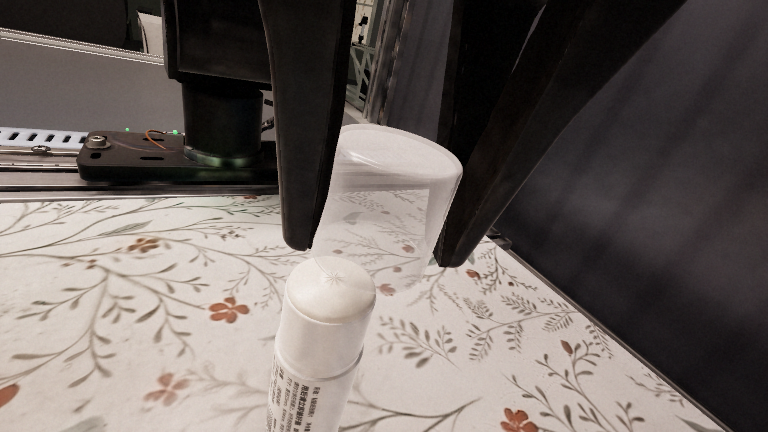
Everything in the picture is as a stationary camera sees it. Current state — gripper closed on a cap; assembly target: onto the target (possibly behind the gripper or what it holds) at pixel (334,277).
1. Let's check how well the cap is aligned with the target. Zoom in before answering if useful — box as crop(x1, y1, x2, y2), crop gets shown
crop(250, 100, 550, 400)
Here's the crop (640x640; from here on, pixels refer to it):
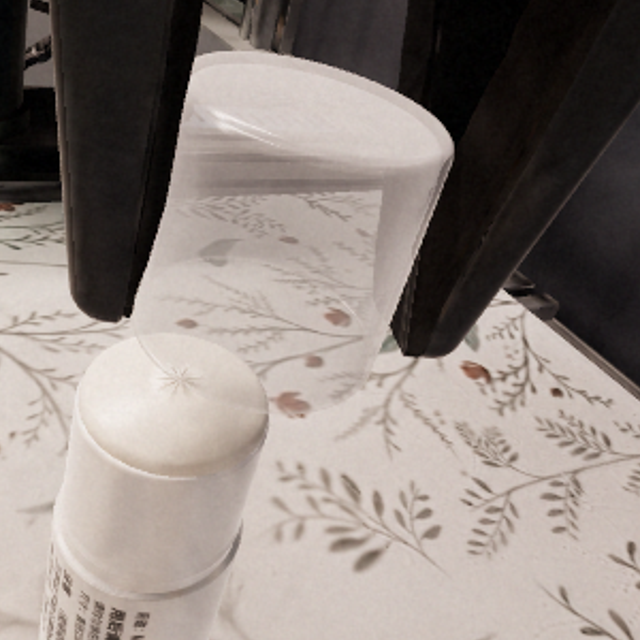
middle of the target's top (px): (180, 379)
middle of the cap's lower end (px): (255, 324)
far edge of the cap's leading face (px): (266, 261)
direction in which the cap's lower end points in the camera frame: [-0.25, 0.83, 0.50]
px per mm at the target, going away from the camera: 5.7
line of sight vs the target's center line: 49°
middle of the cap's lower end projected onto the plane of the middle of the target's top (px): (231, 411)
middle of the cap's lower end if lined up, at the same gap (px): (199, 292)
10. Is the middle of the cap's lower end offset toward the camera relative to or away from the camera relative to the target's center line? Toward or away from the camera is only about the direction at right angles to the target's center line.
toward
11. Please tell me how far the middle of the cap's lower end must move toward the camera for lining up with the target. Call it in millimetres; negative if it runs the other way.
-3
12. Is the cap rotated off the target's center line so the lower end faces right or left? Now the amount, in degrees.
0°
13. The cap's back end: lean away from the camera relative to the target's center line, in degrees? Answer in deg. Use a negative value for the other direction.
-1
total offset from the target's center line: 7 mm
